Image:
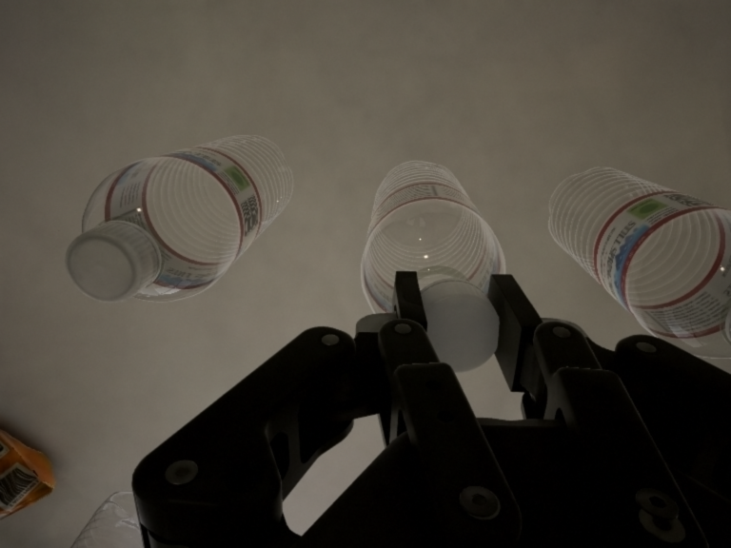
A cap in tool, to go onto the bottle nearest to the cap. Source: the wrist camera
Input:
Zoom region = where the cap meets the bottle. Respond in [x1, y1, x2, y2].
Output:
[360, 200, 530, 370]
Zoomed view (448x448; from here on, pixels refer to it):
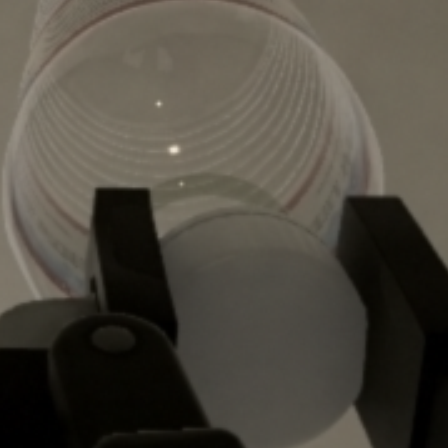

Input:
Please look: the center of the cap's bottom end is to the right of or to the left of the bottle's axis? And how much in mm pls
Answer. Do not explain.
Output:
right, 3.2 mm

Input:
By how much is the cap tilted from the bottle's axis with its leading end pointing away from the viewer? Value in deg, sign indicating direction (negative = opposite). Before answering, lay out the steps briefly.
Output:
If it were straight, the cap would be seen about 26° from end-on
It's seen about 24° from end-on
Its back end leans 26 - 24 = 2° toward the viewer, so its leading end points away from the viewer
So: 2

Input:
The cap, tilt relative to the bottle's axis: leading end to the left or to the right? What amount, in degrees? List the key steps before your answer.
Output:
Leading end at [236, 309]
10 mm back along its center line: [250, 339]
If it were straight, that would be at [245, 344]
The difference has a component of 6.0 px to the right
At about 8.31 px/mm, that's 6.0 / 8.31 = 0.7 mm
Its back end leans asin(0.7 / 10) = 4° that way, so its leading end points to the left
So: left, 4°

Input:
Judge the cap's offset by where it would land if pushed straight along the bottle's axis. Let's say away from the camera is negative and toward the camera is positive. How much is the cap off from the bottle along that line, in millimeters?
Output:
+3.3 mm

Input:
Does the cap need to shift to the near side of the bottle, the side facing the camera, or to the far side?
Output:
far

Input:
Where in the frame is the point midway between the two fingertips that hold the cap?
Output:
[237, 257]

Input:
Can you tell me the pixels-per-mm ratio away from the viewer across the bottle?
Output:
6.3

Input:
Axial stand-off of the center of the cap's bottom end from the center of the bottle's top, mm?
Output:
20.5 mm

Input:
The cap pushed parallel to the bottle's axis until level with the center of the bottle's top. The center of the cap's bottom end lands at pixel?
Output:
[222, 248]

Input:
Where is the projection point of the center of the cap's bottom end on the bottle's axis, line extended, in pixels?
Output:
[217, 336]
